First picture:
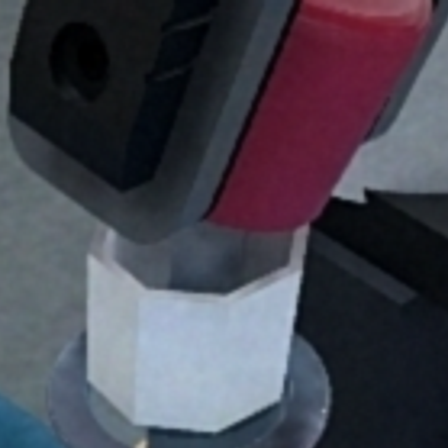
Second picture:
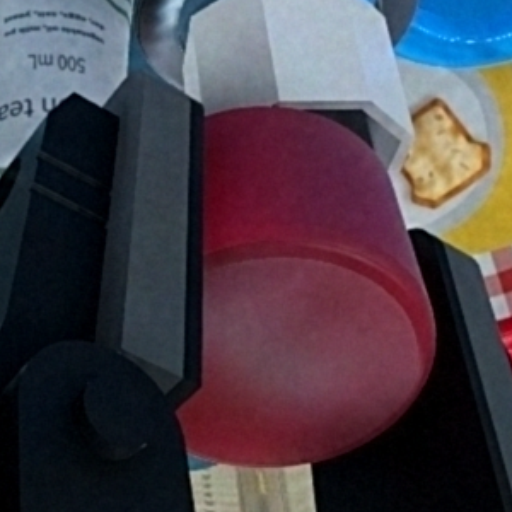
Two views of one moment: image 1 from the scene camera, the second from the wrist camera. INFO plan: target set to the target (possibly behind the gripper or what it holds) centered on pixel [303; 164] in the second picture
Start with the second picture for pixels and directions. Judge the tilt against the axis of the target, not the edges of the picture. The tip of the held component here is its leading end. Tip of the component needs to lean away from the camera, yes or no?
No

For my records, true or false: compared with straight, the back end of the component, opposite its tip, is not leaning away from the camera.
True

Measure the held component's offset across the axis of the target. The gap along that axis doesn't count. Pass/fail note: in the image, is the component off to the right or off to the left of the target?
Off to the left
